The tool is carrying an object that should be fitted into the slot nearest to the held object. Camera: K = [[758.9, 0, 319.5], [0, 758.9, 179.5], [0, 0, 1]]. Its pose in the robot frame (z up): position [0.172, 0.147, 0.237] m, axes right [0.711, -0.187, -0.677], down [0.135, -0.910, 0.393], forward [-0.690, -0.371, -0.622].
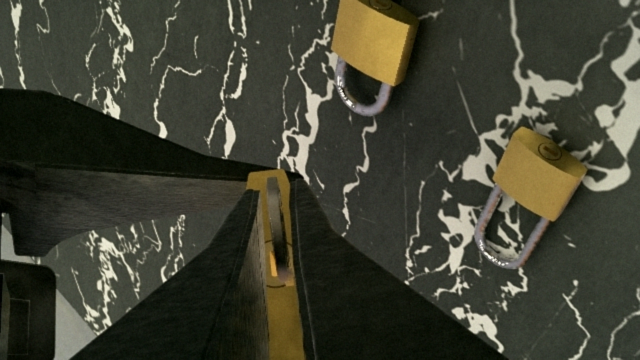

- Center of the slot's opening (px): (275, 263)
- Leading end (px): (289, 279)
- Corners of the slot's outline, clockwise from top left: (269, 251), (279, 249), (281, 275), (272, 276)
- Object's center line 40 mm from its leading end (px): (275, 217)
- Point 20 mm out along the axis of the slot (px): (268, 244)
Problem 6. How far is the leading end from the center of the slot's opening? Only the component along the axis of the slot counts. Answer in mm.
Unclear when looking along the axis: roughly 0 to 13 mm. A look from the side would settle it.
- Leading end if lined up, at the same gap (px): (271, 253)
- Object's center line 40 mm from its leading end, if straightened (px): (275, 238)
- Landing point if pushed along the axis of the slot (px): (292, 287)
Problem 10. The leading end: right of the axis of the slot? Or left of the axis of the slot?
Right
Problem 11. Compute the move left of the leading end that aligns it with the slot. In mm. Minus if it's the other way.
4.1
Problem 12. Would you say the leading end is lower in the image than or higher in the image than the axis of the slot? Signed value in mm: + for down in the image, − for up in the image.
5.8
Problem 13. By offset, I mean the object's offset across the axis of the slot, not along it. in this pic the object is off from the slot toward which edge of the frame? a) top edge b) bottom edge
b
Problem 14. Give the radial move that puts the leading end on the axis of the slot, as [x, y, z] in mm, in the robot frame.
[-4.9, 5.1, -0.6]
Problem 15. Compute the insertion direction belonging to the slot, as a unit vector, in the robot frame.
[-0.60, -0.63, -0.49]
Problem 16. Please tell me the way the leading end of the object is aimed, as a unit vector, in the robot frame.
[-0.56, -0.70, -0.43]
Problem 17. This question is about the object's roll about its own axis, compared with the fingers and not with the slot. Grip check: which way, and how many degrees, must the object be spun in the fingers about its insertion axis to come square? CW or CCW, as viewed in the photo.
CW 5°
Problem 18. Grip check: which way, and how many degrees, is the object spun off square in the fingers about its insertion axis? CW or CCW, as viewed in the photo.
CCW 5°
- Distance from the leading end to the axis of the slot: 7.1 mm
